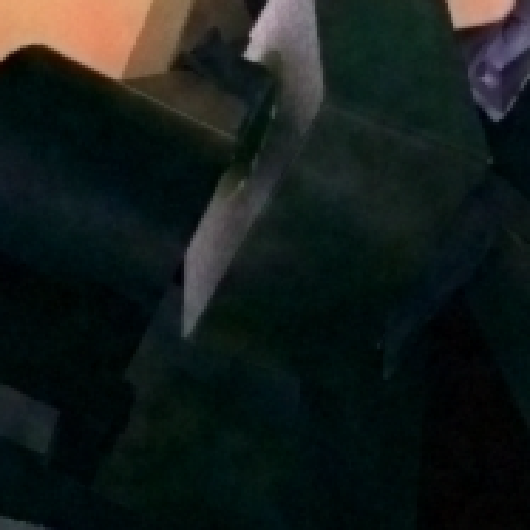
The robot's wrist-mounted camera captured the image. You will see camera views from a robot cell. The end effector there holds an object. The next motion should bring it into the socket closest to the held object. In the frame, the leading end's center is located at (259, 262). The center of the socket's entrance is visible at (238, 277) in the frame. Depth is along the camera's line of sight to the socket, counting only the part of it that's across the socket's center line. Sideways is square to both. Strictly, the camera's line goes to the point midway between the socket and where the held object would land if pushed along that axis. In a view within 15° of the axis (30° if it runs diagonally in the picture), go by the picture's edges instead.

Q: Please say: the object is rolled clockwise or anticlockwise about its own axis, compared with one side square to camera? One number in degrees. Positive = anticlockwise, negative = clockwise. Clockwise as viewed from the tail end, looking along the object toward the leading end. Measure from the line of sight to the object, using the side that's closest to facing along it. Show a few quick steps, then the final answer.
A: Across its leading end, its midline runs from (185, 236) to (331, 288)
Square to the camera, that would run from (191, 217) to (328, 308)
So it's rolled about 22° anticlockwise
Answer: 22
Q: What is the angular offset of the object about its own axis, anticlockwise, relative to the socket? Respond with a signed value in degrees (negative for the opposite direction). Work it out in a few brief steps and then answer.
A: Across its leading end, its midline runs from (185, 236) to (331, 288)
Matched to the socket, that would run from (186, 227) to (332, 297)
So it's rolled about 9° anticlockwise
Answer: 9
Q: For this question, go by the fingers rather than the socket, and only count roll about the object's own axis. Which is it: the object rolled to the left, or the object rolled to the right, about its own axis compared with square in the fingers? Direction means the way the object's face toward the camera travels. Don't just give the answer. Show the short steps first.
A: Across its leading end, its midline runs from (185, 236) to (331, 288)
Square in the fingers, that would run from (187, 226) to (331, 298)
So it's rolled about 10° to the right
Answer: Right
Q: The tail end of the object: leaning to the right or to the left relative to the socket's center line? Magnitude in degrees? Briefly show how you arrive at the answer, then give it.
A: Leading end at (259, 262)
30 mm back along its center line: (364, 83)
If it were straight, that would be at (395, 105)
The difference has a component of 37.6 px to the left
At about 8.26 px/mm, that's 37.6 / 8.26 = 4.6 mm
Its tail end leans asin(4.6 / 30) = 9° that way, so its leading end points to the right
Answer: 9° left
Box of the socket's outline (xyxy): [132, 143, 323, 439]
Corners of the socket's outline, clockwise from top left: (192, 143), (323, 229), (293, 439), (132, 337)
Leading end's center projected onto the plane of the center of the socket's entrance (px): (236, 289)
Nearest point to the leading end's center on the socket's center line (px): (261, 250)
